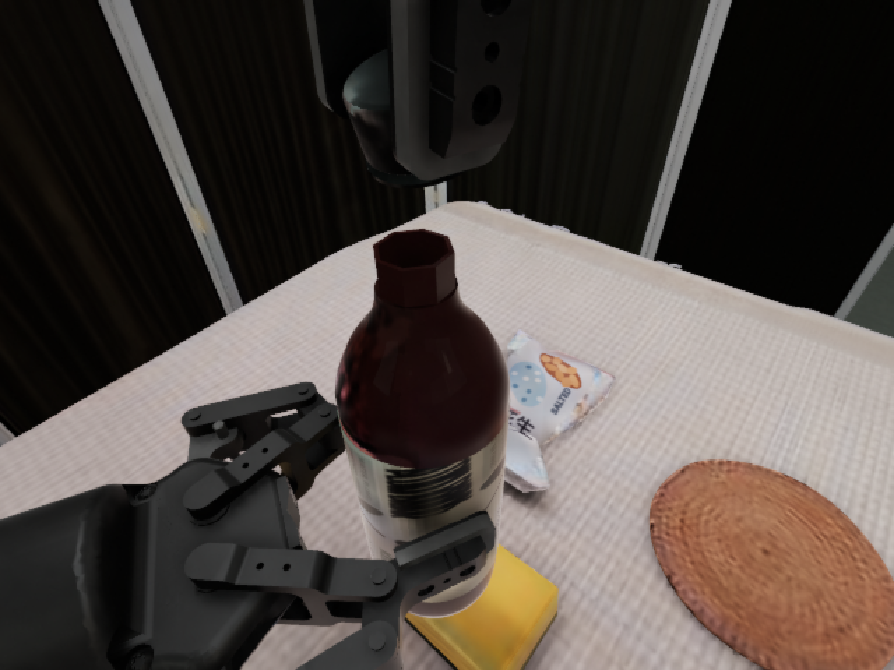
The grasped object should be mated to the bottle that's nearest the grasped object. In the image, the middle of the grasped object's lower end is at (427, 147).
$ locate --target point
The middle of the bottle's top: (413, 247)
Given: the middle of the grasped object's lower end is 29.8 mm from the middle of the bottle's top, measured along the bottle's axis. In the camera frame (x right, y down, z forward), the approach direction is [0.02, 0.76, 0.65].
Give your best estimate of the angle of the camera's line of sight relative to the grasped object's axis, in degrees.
59
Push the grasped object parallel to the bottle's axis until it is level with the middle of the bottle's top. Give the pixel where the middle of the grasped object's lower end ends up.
(433, 257)
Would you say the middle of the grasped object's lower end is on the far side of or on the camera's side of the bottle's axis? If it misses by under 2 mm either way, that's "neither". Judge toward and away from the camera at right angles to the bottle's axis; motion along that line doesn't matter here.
camera's side
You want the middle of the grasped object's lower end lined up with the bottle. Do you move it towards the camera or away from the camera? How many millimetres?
6 mm away
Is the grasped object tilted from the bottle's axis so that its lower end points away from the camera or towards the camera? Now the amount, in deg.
12 degrees away
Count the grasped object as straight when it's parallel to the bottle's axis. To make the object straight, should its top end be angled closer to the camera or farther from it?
It should be angled farther from the camera.
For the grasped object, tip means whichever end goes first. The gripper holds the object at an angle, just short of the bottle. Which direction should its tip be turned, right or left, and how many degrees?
Left, 11 degrees
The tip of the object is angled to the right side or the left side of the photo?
It is angled to the right side.
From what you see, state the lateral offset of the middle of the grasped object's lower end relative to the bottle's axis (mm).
8
